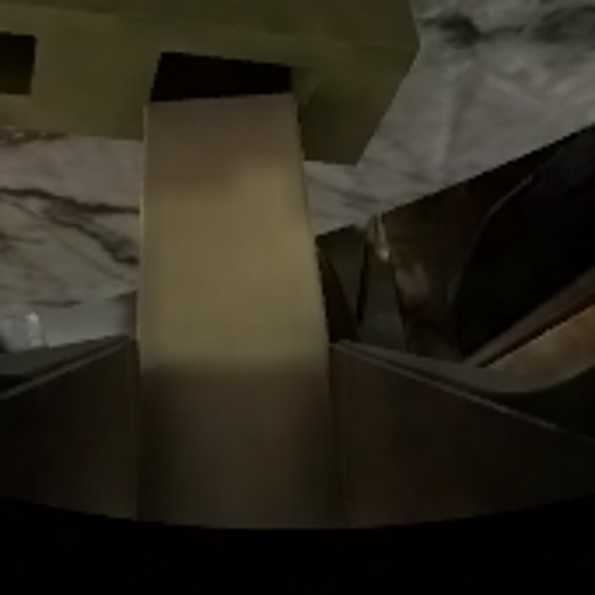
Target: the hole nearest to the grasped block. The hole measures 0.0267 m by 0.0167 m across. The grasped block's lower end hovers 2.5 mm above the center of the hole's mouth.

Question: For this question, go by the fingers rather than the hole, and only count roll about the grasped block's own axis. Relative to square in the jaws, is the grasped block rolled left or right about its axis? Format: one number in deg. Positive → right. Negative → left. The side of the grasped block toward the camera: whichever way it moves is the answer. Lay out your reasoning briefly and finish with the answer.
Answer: Across its leading end, its midline runs from (150, 129) to (296, 120)
Square in the fingers, that would run from (150, 125) to (296, 125)
So it's rolled about 5° left
Answer: -5

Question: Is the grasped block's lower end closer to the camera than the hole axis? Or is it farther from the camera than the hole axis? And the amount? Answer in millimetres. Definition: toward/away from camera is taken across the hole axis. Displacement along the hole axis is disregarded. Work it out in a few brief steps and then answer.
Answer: Leading end at (222, 125), hole at (231, 90)
Gap along the axis ≈ 2.5 mm
Pushed straight in, it lands at (222, 113)
Its miss has a component of 22.4 px farther from the camera
Scale that way ≈ 3.49 px/mm
Offset = 22.4 / 3.49 = 6.4 mm
Answer: Farther, 6.4 mm

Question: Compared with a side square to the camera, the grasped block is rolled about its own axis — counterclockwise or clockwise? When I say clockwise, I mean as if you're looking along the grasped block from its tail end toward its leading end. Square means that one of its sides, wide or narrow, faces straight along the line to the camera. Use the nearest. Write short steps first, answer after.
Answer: Across its leading end, its midline runs from (150, 129) to (296, 120)
Square to the camera, that would run from (150, 126) to (296, 124)
So it's rolled about 4° counterclockwise
Answer: Counterclockwise

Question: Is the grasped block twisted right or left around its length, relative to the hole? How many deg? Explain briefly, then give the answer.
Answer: Across its leading end, its midline runs from (150, 129) to (296, 120)
Matched to the hole, that would run from (150, 115) to (294, 135)
So it's rolled about 17° left
Answer: Left, 17°

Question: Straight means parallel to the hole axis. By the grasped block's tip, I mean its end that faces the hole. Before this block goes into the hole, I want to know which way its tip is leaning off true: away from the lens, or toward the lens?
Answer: Away from the lens
